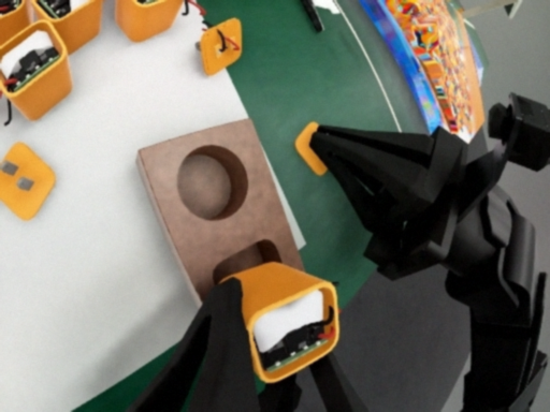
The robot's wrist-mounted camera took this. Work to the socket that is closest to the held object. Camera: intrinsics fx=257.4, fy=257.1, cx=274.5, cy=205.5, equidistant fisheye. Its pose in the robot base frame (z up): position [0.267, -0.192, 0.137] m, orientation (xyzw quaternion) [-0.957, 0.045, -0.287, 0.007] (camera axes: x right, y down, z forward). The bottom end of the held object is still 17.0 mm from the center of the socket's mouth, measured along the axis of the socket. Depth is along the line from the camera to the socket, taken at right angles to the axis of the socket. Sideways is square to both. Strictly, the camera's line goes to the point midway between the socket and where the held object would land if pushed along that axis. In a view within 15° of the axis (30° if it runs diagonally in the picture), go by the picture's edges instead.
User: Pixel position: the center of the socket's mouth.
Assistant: (254, 281)
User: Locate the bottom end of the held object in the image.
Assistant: (254, 298)
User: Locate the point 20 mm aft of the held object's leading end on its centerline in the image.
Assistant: (277, 318)
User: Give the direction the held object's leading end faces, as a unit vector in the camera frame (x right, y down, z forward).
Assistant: [-0.50, -0.07, 0.87]
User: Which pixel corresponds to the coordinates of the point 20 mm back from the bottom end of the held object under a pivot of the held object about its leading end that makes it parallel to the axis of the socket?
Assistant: (280, 312)
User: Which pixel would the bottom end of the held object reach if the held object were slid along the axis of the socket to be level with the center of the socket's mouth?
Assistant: (237, 289)
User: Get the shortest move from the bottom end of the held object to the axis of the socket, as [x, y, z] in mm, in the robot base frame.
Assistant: [9.5, 1.9, 0.0]
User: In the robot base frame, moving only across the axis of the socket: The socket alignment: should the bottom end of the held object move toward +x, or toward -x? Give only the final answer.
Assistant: +x
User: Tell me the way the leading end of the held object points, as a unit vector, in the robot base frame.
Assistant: [0.07, 0.10, -0.99]
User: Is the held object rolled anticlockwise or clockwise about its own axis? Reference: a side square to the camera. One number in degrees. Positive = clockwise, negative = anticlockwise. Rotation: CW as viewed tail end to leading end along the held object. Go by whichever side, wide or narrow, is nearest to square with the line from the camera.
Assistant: 32
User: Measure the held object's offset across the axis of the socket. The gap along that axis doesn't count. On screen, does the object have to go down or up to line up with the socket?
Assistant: Up
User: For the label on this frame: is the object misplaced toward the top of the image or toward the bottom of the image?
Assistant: Bottom
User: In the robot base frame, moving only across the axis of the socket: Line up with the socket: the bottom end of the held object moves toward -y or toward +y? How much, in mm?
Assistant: +y, 1.9 mm
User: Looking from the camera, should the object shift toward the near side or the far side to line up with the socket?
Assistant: Far side
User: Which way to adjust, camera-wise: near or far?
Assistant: Far.
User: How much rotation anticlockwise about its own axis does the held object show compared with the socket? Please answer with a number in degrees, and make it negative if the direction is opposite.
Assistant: -9
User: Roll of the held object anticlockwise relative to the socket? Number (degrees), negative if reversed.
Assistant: -9
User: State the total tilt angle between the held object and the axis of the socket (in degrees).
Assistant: 7°
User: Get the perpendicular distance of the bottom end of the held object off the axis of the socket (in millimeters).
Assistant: 9.7 mm
